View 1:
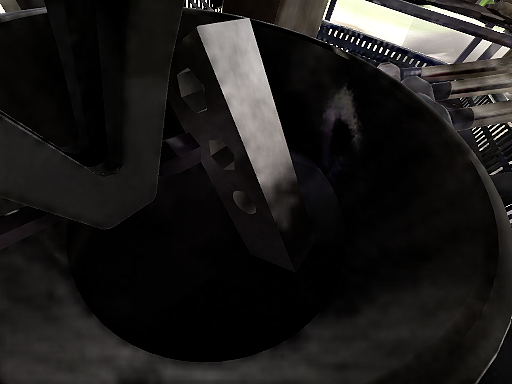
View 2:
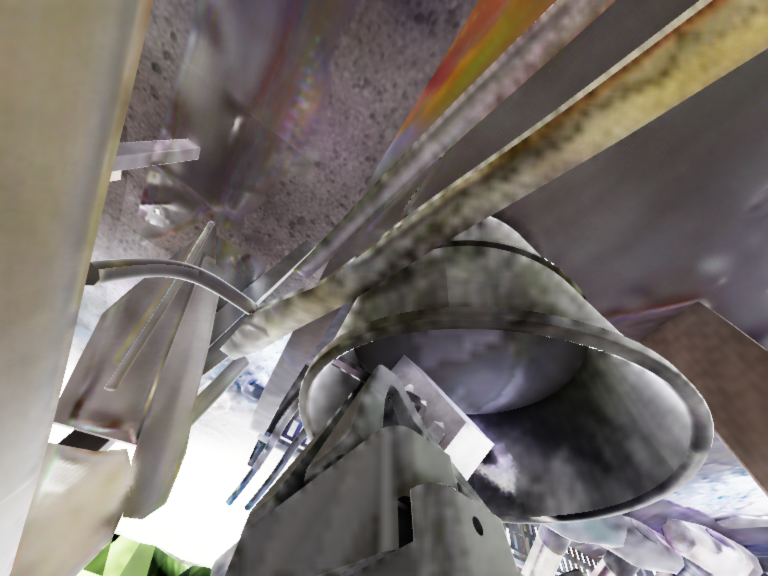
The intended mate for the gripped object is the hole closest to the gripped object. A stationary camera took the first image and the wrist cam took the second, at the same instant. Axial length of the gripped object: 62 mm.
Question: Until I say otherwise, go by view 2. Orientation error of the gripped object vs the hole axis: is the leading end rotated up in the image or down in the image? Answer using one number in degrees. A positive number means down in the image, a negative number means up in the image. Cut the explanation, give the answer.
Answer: -6

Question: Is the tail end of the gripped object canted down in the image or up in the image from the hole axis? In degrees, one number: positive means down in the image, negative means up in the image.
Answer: 6

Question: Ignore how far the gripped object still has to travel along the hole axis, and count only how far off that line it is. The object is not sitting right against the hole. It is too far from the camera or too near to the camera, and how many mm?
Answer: Too near to the camera, by 8.0 mm.

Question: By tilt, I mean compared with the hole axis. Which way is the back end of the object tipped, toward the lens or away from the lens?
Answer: Toward the lens

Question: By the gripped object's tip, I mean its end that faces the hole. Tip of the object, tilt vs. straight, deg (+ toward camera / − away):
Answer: -5°
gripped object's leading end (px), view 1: [190, 148]
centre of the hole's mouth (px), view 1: [221, 155]
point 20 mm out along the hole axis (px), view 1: [179, 184]
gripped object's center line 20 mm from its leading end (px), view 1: [134, 173]
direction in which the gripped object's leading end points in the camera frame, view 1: [0.56, -0.49, 0.67]
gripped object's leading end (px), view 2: [414, 406]
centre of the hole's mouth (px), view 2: [418, 410]
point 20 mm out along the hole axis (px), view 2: [396, 392]
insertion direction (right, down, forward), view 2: [0.72, 0.65, 0.24]
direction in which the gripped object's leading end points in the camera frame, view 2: [0.74, 0.57, 0.35]
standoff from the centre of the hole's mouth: 9.5 mm
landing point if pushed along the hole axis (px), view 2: [425, 414]
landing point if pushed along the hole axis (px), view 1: [209, 136]
